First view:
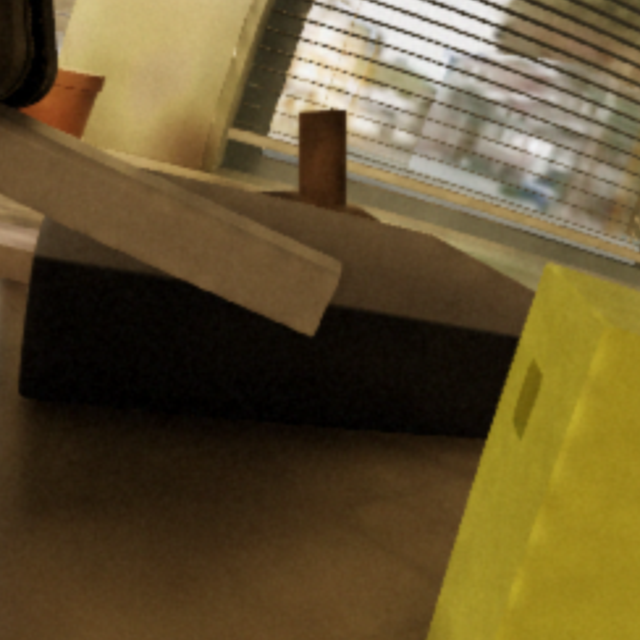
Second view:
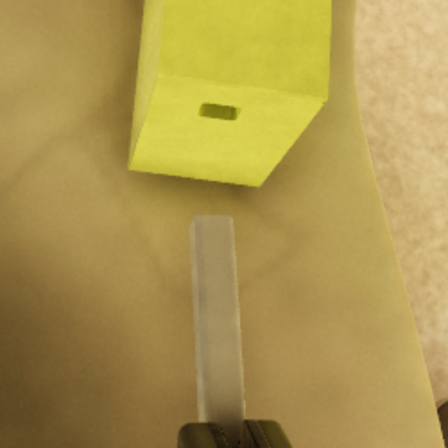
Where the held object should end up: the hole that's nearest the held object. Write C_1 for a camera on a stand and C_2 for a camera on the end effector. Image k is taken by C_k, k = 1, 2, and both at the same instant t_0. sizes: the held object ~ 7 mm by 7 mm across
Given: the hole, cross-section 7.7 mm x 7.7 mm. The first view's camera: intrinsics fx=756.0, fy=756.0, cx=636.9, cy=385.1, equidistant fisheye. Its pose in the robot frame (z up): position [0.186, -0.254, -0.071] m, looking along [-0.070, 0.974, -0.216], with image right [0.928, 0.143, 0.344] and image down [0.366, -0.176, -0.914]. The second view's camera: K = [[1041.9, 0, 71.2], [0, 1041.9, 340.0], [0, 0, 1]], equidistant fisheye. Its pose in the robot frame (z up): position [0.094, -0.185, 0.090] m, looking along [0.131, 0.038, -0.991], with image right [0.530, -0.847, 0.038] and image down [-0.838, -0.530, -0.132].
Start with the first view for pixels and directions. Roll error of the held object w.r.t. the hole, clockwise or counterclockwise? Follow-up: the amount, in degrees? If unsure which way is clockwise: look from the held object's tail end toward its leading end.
2° clockwise

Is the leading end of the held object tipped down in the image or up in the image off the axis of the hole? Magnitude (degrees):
8° down

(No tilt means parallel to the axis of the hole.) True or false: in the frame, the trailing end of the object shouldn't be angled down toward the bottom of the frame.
False

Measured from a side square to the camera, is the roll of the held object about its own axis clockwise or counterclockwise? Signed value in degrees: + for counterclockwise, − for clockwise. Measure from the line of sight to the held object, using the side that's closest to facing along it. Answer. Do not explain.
-15

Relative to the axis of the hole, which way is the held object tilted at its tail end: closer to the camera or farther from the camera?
Closer

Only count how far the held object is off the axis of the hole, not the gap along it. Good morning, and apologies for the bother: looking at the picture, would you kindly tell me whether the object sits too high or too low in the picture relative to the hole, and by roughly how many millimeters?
Too high, by 4 mm

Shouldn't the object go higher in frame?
No
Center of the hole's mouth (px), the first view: (526, 398)
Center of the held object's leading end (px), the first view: (326, 298)
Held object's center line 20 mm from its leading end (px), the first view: (151, 218)
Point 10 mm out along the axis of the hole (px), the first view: (436, 374)
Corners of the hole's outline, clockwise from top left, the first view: (532, 355), (543, 376), (520, 444), (511, 418)
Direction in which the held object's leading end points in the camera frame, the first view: [0.79, 0.37, 0.49]
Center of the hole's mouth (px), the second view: (219, 111)
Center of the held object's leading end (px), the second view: (210, 223)
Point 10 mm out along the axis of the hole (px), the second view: (215, 161)
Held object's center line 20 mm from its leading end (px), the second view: (217, 329)
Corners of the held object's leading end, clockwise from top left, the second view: (195, 214), (233, 215), (225, 231), (187, 230)
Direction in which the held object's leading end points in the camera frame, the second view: [-0.01, -0.95, 0.30]
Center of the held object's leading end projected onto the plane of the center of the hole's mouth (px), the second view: (220, 103)
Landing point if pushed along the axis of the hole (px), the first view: (538, 358)
